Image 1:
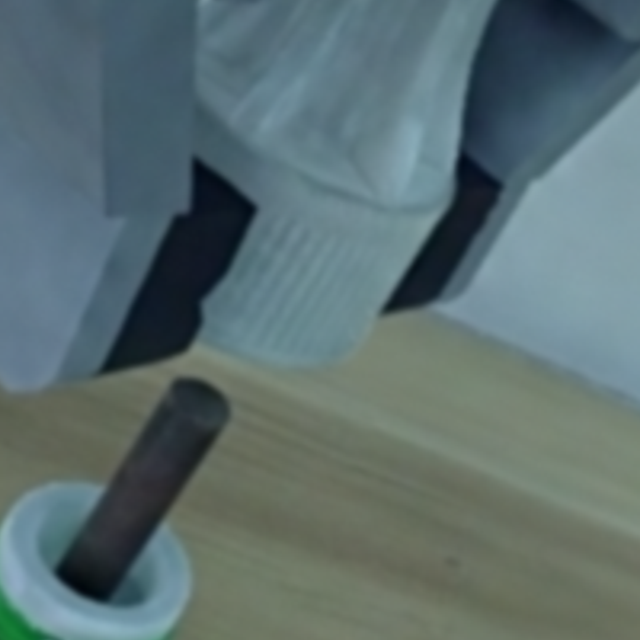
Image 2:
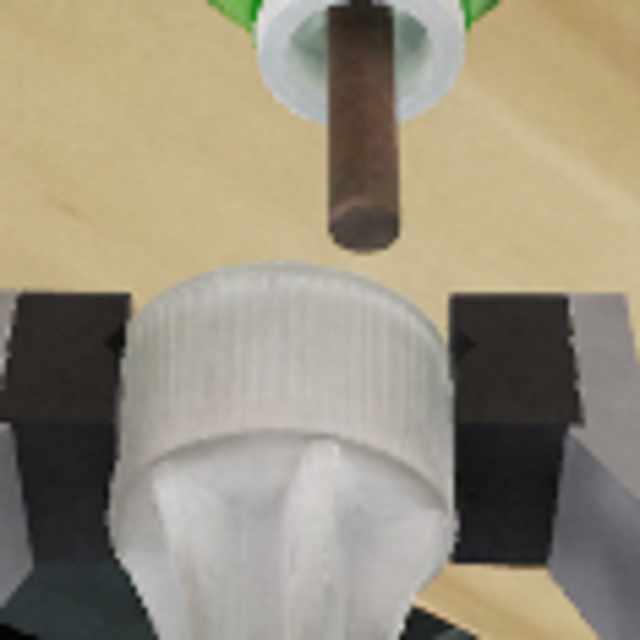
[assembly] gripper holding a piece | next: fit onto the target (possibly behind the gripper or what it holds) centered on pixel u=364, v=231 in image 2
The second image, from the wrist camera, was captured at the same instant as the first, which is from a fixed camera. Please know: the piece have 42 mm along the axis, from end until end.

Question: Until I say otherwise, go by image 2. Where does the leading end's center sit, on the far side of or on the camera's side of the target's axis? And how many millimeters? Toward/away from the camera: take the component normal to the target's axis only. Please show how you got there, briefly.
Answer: Image 2: leading end at x=282, y=370, target at x=364, y=231
Image 1: leading end at x=222, y=259, target at x=201, y=399
Let g be the gap along the axis, d the offset away from image 2's camera, and s the offset to the right in image 2
s ≈ -7.3 mm
In image 2 it looks 11.8 mm out along the axis: 0.73 g + 0.68 d + 0.02 s = 11.8
In image 1 it looks 11.6 mm out along the axis: 0.82 g - 0.27 d + 0.51 s = 11.6
Solving: g = 18.1 mm, d = -1.8 mm
Answer: camera's side, 1.8 mm
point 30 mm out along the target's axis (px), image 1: x=351, y=166
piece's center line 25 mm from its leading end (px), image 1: x=360, y=26
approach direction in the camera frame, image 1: [-0.55, 0.67, 0.49]
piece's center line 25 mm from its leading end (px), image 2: x=279, y=620
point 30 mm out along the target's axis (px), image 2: x=371, y=497
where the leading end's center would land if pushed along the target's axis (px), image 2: x=284, y=217
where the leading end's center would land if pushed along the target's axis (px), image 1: x=137, y=398
